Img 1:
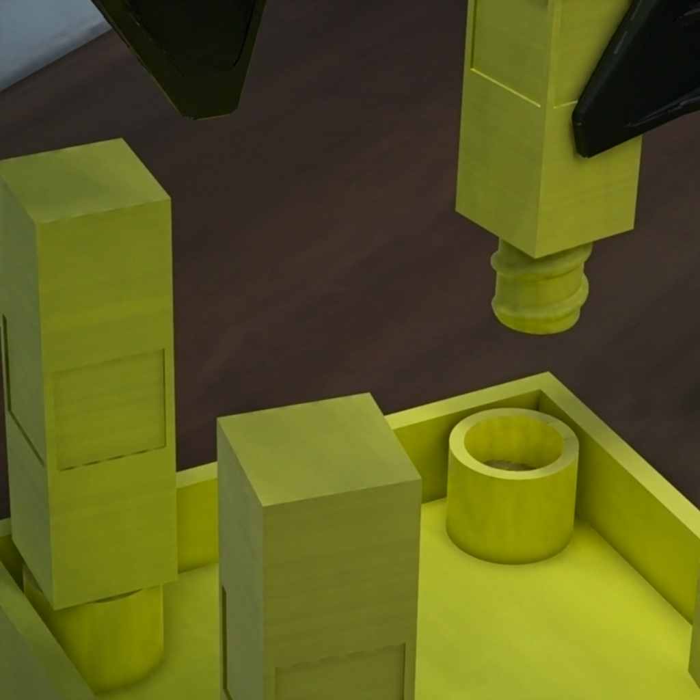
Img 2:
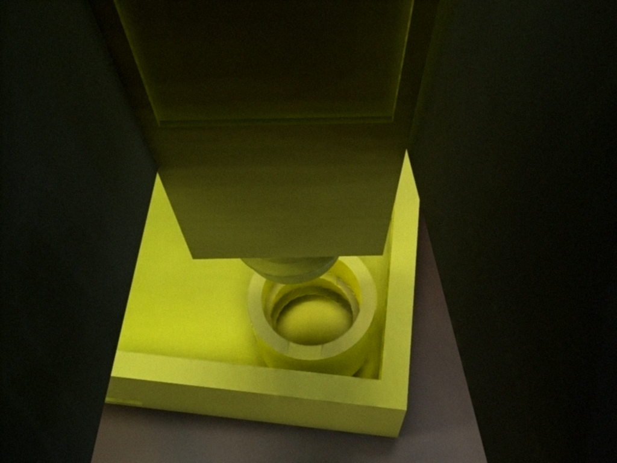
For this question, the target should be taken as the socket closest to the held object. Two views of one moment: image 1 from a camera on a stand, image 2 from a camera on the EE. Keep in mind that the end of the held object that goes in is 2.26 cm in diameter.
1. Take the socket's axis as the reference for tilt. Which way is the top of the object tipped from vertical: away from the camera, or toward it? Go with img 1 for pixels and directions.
away

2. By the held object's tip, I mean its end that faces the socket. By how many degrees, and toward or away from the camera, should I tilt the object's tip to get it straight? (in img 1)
3.3 degrees, away from the camera.

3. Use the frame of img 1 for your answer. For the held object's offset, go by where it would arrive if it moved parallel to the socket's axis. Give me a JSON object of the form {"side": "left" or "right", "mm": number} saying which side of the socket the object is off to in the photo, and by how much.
{"side": "right", "mm": 3.4}
